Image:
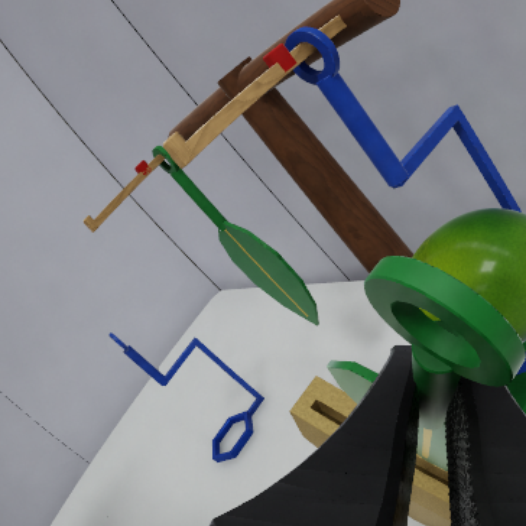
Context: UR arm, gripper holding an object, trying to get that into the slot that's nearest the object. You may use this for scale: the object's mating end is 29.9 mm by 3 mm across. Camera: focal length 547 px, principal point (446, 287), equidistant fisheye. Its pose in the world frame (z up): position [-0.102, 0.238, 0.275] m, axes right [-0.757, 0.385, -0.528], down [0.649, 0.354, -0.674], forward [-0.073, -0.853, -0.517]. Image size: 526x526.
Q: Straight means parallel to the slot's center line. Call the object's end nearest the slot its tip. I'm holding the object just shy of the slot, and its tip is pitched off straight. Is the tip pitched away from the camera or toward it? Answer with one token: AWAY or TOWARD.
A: AWAY

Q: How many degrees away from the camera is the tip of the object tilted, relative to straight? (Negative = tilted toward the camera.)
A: 12°

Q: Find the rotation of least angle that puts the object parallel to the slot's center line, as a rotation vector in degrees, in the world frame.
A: [9, -4, 7]

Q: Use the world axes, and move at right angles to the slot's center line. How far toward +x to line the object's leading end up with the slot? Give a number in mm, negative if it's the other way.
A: +1.6

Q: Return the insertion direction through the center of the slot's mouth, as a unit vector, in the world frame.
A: [0.35, -0.50, -0.79]

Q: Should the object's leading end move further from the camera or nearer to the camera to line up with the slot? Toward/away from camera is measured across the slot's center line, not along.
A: Nearer

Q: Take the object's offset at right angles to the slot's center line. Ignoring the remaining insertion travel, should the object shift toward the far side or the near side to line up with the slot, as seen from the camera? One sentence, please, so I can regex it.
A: It should shift toward the near side.

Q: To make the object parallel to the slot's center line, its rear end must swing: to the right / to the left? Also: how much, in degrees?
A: Left, 1°

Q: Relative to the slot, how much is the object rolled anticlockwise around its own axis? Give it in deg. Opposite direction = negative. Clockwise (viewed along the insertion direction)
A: -4

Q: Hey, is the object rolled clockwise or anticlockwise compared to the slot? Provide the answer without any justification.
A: Clockwise

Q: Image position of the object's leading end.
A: (426, 457)

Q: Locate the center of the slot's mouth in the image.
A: (425, 467)

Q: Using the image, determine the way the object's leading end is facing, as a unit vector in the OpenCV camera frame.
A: [-0.05, 0.40, 0.91]

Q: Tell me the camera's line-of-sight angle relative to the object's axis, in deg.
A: 6°

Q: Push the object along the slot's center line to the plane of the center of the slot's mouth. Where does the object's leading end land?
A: (426, 462)
